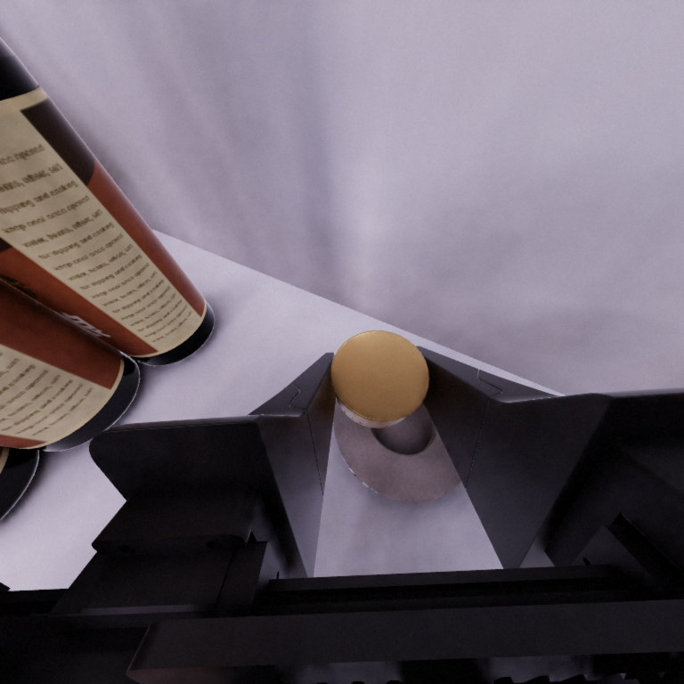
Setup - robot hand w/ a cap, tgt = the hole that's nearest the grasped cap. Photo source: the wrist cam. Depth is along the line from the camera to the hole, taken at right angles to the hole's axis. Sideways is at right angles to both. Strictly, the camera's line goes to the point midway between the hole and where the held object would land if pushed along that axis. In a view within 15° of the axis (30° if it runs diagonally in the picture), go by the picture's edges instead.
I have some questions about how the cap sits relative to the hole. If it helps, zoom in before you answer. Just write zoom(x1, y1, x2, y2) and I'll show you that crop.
zoom(270, 300, 460, 490)
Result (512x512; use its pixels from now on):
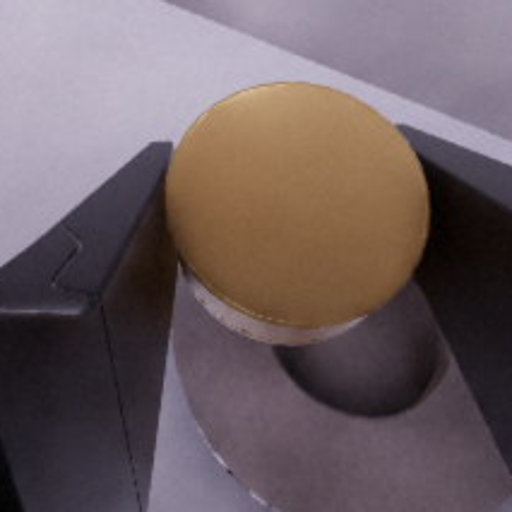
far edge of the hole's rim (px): [391, 238]
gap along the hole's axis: 30.4 mm
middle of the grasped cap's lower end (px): [282, 233]
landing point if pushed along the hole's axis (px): [270, 283]
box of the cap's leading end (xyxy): [176, 138, 391, 345]

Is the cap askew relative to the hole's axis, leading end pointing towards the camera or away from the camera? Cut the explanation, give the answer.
away
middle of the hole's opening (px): [357, 315]
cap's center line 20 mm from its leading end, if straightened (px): [294, 184]
